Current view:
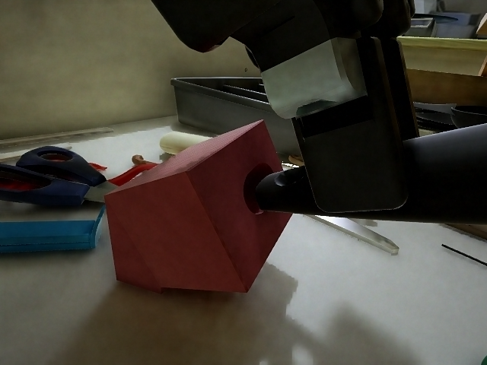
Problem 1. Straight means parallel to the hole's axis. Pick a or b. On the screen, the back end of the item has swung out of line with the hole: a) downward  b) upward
a

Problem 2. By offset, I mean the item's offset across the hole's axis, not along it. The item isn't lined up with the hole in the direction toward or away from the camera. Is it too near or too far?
Too far

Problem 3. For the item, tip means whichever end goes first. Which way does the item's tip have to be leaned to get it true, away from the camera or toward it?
Toward

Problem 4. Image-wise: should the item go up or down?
Up
